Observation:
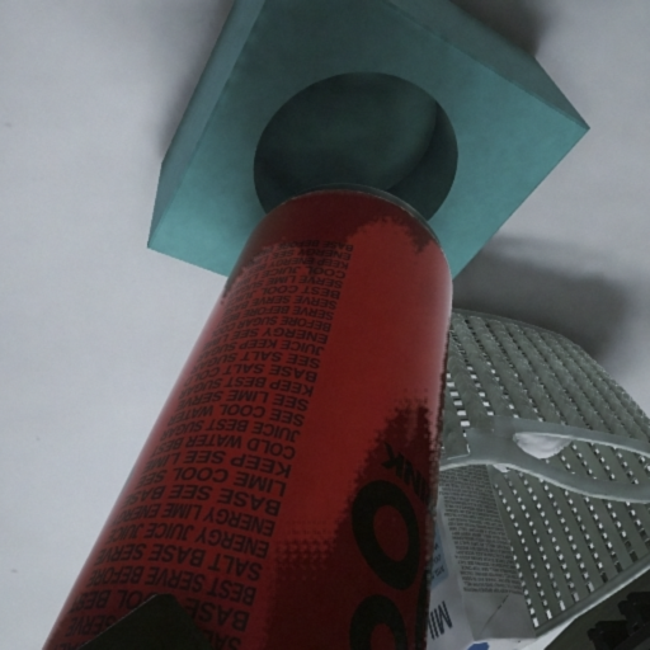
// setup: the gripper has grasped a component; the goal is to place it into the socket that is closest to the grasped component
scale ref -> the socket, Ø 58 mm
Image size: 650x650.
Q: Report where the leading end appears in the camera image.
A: (350, 265)
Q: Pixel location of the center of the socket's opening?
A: (356, 173)
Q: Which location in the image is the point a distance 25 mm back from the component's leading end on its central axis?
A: (333, 324)
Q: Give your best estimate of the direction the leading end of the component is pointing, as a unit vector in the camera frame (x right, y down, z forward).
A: [0.19, -0.66, 0.73]
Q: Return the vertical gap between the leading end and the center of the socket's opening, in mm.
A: 20 mm
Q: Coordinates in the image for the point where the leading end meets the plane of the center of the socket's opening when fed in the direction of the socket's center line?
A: (342, 223)
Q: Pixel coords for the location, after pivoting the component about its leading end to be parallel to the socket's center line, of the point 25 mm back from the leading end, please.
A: (361, 329)
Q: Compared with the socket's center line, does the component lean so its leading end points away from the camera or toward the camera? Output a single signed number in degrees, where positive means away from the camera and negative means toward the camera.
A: 6
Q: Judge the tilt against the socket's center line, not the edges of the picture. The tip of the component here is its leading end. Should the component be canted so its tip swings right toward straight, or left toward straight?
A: Left
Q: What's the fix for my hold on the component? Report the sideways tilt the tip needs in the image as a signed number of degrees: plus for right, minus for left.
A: -15°
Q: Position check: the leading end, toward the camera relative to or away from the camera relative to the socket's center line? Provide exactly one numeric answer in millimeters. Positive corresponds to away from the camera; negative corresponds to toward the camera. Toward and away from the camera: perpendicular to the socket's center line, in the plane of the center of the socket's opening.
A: 16
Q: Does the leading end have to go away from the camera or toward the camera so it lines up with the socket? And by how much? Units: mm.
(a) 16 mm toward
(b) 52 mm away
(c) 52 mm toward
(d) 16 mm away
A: a
